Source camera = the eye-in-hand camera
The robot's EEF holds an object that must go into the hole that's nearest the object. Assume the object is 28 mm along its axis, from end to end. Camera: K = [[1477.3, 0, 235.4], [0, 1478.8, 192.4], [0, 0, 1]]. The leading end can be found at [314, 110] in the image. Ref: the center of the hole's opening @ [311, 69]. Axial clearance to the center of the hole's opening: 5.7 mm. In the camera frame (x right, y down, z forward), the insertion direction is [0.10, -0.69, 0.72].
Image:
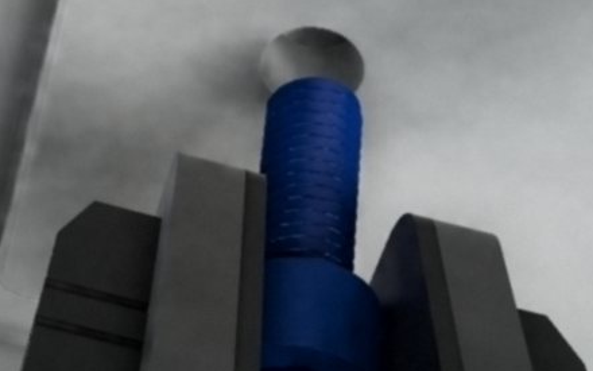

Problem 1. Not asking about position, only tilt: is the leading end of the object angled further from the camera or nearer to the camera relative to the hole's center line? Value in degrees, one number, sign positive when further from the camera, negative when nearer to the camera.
-7
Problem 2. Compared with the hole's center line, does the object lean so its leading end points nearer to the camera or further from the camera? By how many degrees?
nearer, 7°
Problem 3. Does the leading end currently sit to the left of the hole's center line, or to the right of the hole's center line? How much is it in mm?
right, 0.6 mm
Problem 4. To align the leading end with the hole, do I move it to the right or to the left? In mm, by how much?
left, 0.6 mm
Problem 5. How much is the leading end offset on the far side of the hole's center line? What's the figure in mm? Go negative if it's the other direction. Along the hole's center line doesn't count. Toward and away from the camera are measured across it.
-0.2
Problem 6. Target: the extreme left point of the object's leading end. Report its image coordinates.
[266, 106]
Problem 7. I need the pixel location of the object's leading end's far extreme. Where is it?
[311, 142]
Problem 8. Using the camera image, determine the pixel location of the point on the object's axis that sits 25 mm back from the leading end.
[293, 359]
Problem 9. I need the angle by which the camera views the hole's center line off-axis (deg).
39°
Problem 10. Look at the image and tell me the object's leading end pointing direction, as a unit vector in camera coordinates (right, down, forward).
[0.10, -0.77, 0.63]
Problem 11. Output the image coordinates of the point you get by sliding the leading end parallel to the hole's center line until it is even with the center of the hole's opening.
[318, 68]
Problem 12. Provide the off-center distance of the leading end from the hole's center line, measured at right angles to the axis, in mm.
0.6 mm
